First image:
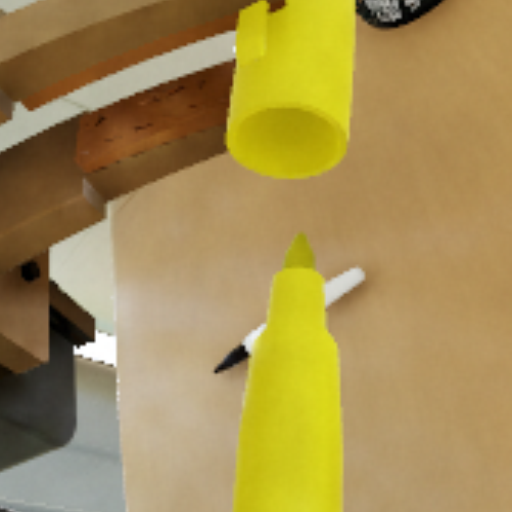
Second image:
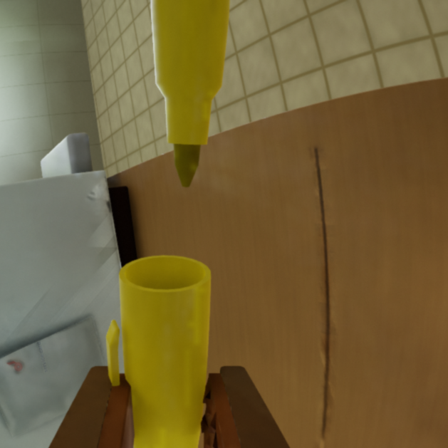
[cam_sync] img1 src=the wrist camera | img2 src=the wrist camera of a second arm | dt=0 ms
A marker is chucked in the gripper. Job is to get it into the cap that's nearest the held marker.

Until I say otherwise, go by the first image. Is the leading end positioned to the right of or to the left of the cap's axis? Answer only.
right
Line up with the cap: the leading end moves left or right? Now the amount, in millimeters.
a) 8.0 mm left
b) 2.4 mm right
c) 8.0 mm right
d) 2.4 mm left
d
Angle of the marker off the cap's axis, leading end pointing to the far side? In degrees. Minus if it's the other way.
-1
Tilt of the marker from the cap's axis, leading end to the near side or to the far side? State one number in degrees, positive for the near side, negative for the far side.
+1
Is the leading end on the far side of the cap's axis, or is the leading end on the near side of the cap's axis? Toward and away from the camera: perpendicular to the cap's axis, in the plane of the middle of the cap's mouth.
far side
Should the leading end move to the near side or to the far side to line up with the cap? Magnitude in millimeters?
near side, 2.3 mm
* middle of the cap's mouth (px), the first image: (286,142)
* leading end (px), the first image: (300,235)
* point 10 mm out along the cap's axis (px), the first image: (280,206)
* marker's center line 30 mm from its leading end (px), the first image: (287,502)
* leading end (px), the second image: (185,186)
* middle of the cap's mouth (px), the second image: (164,271)
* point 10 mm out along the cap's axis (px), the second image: (164,203)
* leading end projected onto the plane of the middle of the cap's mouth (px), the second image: (184,267)
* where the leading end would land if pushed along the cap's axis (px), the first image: (307,156)
